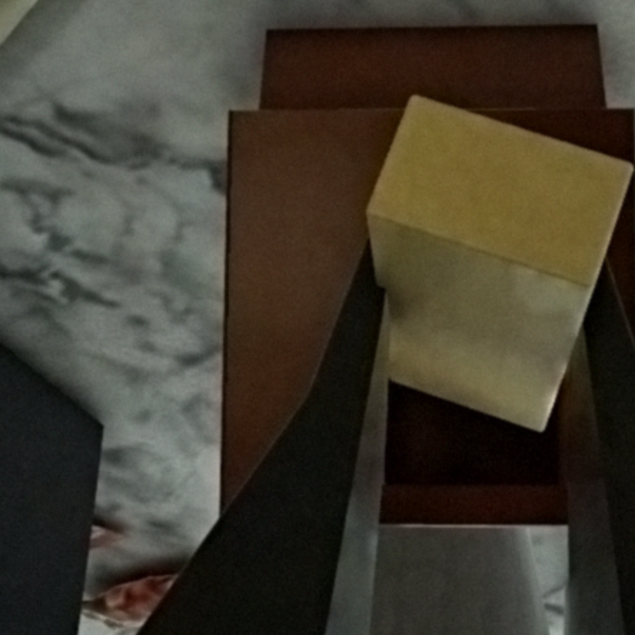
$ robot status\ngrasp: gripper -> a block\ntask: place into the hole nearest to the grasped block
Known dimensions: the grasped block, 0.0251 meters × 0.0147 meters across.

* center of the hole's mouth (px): (474, 419)
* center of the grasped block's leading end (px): (480, 363)
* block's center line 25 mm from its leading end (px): (485, 318)
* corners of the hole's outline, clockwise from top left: (377, 355), (571, 355), (572, 485), (376, 484)
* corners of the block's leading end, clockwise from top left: (420, 295), (572, 346), (542, 433), (388, 380)
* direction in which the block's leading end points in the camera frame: [0.03, 0.30, 0.95]
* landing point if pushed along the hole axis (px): (479, 366)
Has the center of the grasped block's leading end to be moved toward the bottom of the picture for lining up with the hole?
yes
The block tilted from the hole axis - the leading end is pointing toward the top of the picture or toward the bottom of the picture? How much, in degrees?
9° down
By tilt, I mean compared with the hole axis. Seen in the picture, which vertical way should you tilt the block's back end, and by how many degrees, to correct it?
Down, 9°
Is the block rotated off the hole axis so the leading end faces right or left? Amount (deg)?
0°
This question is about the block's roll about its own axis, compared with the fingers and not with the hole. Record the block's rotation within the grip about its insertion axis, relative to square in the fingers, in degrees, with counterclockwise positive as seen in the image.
-17°
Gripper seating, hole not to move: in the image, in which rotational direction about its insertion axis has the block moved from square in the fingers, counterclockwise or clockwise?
Clockwise
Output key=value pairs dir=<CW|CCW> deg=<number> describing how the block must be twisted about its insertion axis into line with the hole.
dir=CCW deg=19
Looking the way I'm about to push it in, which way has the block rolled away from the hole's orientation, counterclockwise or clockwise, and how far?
Clockwise, 19°.
